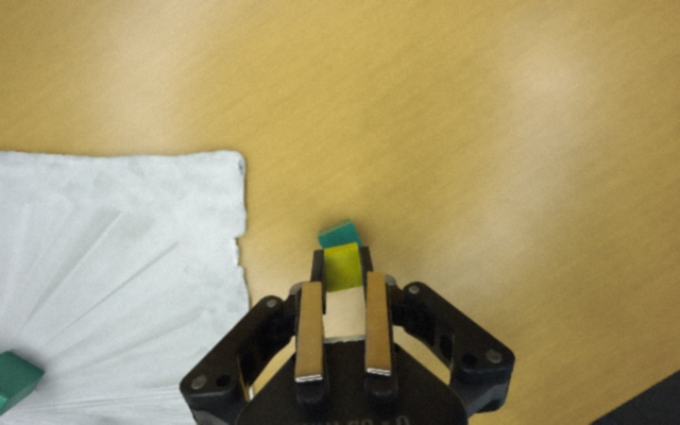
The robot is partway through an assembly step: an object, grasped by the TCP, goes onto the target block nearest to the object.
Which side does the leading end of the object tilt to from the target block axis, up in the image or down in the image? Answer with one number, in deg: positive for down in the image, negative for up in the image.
-1.5
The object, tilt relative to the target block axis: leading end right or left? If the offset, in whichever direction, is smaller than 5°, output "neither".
neither
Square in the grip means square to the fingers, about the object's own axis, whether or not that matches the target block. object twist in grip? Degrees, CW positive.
-6.2°
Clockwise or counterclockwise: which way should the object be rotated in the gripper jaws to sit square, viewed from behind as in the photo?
Clockwise
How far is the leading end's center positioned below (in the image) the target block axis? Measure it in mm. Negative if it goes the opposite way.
7.3
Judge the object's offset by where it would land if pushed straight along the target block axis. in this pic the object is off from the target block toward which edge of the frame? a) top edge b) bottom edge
b
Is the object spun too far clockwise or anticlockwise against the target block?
clockwise
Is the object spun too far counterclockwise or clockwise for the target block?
Clockwise
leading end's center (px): (342, 263)
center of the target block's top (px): (342, 246)
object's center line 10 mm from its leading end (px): (342, 268)
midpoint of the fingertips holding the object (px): (341, 261)
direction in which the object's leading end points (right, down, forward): [-0.01, -0.16, 0.99]
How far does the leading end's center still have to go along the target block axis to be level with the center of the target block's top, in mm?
Unclear when looking along the axis: about 16 to 41 mm. A side view would help.
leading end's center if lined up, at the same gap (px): (343, 253)
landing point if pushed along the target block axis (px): (341, 256)
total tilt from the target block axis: 2.3°
